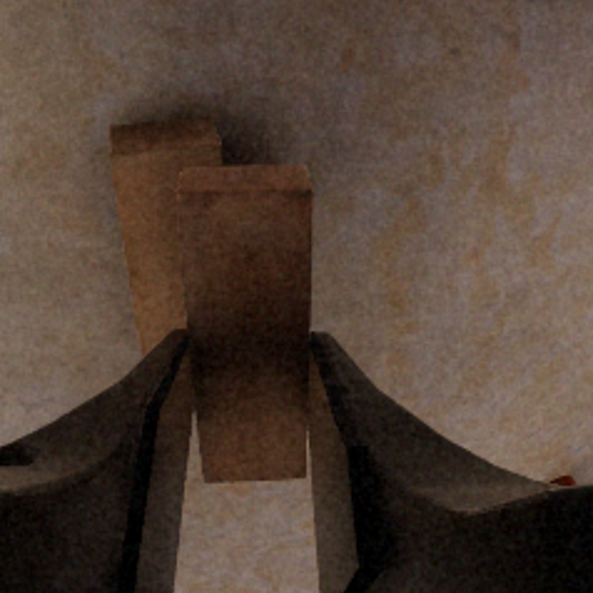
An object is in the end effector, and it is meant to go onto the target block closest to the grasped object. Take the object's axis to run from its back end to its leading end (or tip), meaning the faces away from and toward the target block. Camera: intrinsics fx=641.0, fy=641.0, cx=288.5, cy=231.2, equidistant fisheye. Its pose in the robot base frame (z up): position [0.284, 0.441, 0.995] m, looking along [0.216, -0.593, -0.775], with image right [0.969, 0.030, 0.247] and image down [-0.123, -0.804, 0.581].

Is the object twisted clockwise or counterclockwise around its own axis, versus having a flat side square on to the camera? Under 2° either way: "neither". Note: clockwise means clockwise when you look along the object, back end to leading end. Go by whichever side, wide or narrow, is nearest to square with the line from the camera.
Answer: neither
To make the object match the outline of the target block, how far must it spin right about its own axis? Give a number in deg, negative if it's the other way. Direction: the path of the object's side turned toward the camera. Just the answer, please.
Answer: 0
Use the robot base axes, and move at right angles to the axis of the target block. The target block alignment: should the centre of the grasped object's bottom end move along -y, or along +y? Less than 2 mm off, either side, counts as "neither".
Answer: -y
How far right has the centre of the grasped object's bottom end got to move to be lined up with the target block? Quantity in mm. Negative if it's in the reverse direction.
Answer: -14.1
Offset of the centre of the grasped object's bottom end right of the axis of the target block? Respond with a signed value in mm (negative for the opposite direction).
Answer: 14.1
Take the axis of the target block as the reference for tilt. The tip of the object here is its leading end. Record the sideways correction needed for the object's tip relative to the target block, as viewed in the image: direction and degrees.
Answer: Left, 8°
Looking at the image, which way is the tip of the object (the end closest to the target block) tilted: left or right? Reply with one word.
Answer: right
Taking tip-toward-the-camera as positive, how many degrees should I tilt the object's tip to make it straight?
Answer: 13 degrees
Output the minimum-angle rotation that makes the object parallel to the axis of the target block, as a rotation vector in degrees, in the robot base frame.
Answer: [11, 10, 0]
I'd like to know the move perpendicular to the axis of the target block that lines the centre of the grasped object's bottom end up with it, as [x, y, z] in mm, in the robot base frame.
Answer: [-13.8, -3.5, 0.0]
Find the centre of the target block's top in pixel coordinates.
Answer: (177, 279)
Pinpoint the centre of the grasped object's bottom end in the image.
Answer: (247, 322)
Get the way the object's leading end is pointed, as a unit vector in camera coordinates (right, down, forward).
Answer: [-0.08, -0.42, 0.90]
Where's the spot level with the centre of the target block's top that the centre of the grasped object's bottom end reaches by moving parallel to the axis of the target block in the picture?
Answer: (230, 262)
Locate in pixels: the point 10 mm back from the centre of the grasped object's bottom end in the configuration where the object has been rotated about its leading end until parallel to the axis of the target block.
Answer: (257, 353)
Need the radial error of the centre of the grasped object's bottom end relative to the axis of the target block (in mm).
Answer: 14.2 mm
